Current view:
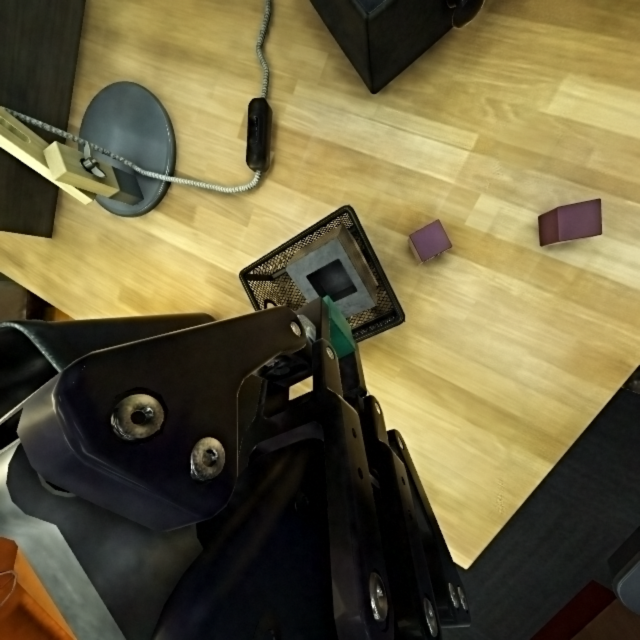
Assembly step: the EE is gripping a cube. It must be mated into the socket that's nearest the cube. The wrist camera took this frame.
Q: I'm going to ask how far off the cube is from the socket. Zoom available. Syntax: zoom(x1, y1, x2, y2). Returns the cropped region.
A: zoom(260, 230, 390, 360)
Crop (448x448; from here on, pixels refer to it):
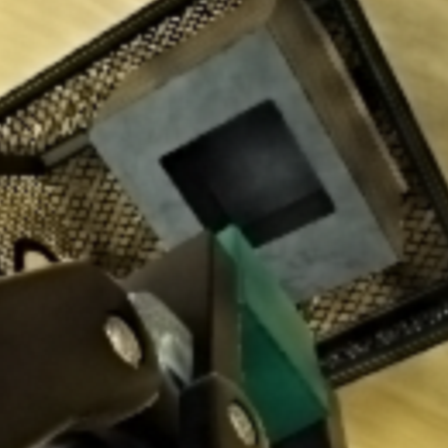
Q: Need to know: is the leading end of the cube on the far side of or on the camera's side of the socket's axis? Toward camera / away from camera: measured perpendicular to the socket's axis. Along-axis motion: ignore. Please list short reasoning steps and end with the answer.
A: Leading end at (212, 312), socket at (247, 184)
Gap along the axis ≈ 35.7 mm
Pushed straight in, it lands at (242, 217)
Its miss has a component of 32.8 px away from the camera
Scale that way ≈ 4.33 px/mm
Offset = 32.8 / 4.33 = 7.6 mm
Answer: far side
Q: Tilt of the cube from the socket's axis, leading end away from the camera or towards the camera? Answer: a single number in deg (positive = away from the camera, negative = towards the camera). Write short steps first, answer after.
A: Leading end at (212, 312)
10 mm back along its center line: (215, 344)
If it were straight, that would be at (202, 346)
The difference has a component of 4.6 px towards the camera
At about 4.81 px/mm, that's 4.6 / 4.81 = 1.0 mm
Its back end leans asin(1.0 / 10) = 6° that way, so its leading end points away from the camera
Answer: 6
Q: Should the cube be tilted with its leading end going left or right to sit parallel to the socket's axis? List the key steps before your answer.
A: Leading end at (212, 312)
10 mm back along its center line: (215, 344)
If it were straight, that would be at (202, 346)
The difference has a component of 11.3 px right
At about 6.08 px/mm, that's 11.3 / 6.08 = 1.9 mm
Its back end leans asin(1.9 / 10) = 11° that way, so its leading end points left
Answer: right
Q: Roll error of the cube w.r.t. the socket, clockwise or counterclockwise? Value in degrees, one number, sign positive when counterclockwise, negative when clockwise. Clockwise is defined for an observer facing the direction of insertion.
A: 1
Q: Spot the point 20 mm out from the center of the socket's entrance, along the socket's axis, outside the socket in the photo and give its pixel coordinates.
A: (232, 231)
